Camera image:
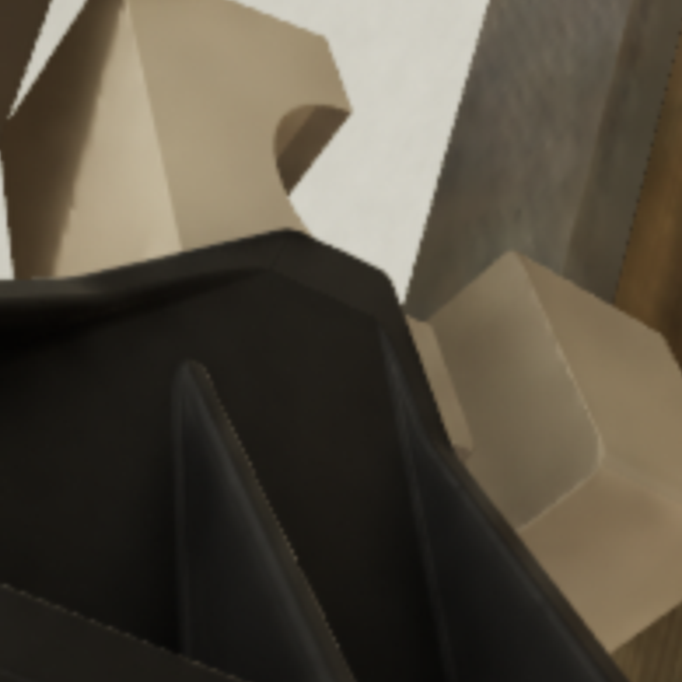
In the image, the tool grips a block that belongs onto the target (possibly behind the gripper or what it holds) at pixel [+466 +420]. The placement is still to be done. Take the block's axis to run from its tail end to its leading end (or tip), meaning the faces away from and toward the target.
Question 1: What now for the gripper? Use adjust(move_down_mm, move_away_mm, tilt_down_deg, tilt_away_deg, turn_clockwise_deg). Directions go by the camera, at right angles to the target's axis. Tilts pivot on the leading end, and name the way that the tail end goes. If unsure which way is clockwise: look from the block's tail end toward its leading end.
adjust(3.8, -3.6, -8, -9, 0)
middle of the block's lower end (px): (318, 307)
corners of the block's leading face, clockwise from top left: (327, 36), (478, 450), (307, 639), (203, 205)
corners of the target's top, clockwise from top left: (342, 387), (511, 243), (612, 460), (417, 611)
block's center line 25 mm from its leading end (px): (117, 243)
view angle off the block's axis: 59 deg
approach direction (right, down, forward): [0.74, 0.45, 0.50]
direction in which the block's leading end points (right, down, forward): [0.86, 0.34, 0.38]
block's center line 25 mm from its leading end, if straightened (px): (146, 220)
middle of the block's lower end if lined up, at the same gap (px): (323, 350)
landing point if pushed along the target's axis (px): (458, 379)
